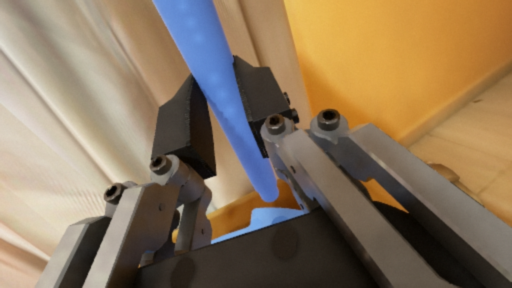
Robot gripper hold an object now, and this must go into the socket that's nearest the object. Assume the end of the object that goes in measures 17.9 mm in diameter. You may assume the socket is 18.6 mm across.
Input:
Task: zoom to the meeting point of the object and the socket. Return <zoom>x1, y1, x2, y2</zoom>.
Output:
<zoom>180, 110, 340, 270</zoom>
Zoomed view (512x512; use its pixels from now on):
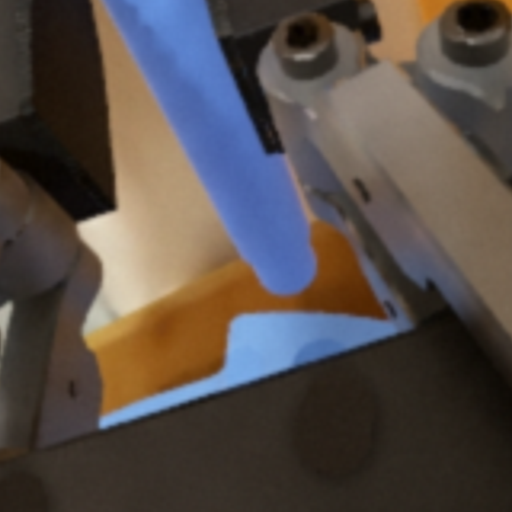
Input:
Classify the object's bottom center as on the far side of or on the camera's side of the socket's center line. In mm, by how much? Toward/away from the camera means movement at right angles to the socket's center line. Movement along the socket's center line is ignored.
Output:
13 mm to the far side
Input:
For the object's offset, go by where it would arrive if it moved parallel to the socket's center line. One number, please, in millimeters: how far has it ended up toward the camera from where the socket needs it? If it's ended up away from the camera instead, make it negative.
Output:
-13 mm
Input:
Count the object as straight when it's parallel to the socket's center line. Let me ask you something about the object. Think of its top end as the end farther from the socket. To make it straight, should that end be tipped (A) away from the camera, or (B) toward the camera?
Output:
A
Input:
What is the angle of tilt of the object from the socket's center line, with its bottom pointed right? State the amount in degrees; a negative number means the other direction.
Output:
0
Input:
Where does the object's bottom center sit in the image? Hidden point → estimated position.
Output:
[287, 268]
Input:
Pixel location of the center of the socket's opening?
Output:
[321, 365]
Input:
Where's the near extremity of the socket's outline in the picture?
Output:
[332, 391]
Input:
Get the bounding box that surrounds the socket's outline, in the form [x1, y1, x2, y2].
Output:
[291, 338, 350, 394]
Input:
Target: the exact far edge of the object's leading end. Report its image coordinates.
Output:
[276, 244]
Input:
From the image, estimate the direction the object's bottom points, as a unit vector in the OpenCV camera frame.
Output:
[0.26, 0.64, 0.72]
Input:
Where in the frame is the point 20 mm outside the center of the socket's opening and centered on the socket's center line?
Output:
[303, 328]
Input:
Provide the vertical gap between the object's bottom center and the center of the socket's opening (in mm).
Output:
31
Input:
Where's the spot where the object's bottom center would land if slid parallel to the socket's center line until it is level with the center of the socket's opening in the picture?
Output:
[314, 327]
